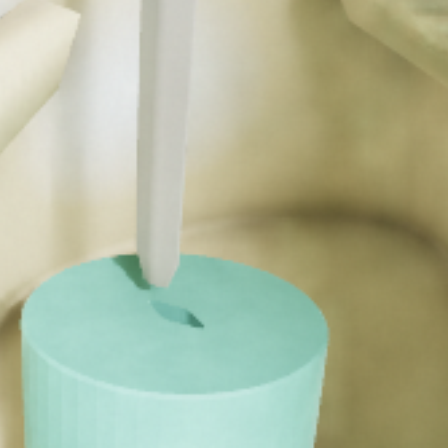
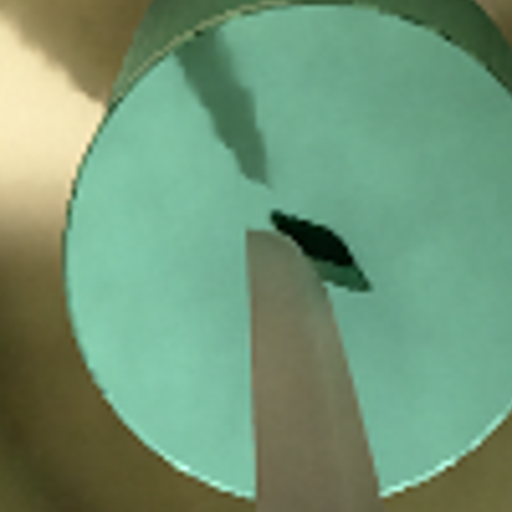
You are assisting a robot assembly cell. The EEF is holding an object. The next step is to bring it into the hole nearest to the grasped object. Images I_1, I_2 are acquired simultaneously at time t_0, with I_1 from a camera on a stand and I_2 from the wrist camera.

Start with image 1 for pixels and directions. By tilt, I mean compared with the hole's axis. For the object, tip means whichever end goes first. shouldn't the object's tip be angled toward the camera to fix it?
yes
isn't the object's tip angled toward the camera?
no
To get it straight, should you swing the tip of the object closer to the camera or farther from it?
closer
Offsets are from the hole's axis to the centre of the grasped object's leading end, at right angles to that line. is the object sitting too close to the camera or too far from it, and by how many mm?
too far from the camera, 1.5 mm
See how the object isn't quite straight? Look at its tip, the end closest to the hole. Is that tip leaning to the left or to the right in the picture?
Right
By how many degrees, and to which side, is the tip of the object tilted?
2° to the right
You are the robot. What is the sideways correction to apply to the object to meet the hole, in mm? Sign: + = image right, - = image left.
+3.2 mm
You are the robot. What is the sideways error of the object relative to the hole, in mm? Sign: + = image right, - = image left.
-3.2 mm
